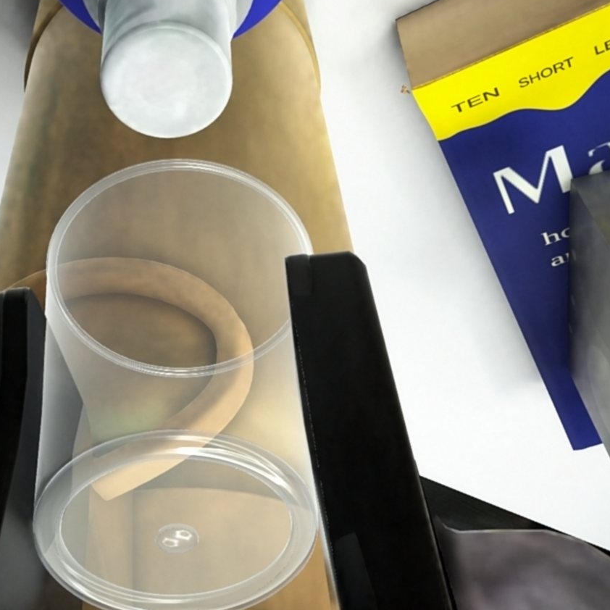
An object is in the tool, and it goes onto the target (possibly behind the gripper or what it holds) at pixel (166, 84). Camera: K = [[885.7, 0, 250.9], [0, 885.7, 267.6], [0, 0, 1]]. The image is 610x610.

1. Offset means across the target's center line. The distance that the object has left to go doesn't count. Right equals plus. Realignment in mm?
-2 mm
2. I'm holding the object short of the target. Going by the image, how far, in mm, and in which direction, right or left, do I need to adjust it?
2 mm, left
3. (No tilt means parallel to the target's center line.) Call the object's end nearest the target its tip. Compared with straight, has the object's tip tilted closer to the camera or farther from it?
Farther from the camera.
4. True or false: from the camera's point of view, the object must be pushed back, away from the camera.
False
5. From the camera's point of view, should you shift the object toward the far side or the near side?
The near side
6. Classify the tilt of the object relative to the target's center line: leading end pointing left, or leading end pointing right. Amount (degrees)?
1° right
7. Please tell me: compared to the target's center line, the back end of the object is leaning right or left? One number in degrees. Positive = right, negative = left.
-1
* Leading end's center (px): (182, 274)
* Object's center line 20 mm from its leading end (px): (179, 413)
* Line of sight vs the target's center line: 32°
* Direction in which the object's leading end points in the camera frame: [-0.05, -0.59, 0.81]
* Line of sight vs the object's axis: 36°
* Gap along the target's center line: 35 mm
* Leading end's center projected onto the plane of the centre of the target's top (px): (180, 91)
